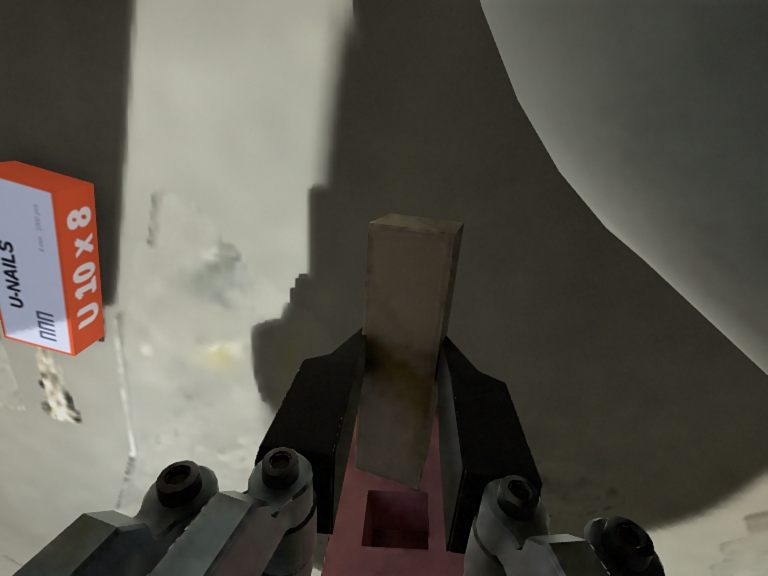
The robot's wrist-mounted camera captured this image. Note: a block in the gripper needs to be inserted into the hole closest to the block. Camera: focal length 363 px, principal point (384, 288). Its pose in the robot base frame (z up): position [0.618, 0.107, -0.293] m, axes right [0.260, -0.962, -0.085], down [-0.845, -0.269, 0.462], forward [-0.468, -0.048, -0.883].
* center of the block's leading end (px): (393, 458)
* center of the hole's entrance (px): (396, 517)
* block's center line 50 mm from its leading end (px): (407, 332)
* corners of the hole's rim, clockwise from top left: (368, 490), (428, 492), (429, 549), (361, 546)
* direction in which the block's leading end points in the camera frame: [-0.08, 0.93, 0.35]
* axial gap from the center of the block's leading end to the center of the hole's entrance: 35.3 mm
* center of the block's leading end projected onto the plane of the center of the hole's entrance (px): (397, 517)
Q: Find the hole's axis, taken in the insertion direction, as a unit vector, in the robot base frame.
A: [-0.95, -0.31, 0.00]
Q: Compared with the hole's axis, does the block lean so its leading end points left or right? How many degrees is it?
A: left, 8°
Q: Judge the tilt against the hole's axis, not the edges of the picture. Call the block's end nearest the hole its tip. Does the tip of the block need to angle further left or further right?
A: Further right
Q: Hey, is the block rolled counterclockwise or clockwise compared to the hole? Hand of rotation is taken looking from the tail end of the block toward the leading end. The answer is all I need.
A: clockwise
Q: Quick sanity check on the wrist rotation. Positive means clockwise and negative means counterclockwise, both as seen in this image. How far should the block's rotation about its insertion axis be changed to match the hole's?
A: -14°
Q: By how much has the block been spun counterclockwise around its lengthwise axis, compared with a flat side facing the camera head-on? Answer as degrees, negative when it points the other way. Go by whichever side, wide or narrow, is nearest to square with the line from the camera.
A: -12
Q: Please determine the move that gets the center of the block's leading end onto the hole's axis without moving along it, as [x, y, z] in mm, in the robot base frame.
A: [-0.1, 0.3, 0.1]
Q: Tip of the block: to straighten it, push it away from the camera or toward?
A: Away
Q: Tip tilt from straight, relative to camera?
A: 7° toward the camera.
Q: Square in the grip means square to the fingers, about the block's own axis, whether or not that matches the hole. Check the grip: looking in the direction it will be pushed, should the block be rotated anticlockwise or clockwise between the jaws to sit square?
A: It should be rotated anticlockwise between the jaws.
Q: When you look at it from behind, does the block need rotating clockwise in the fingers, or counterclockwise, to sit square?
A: counterclockwise
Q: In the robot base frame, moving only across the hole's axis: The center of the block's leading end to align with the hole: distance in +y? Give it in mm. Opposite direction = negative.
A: 0.3
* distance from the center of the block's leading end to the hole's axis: 0.3 mm
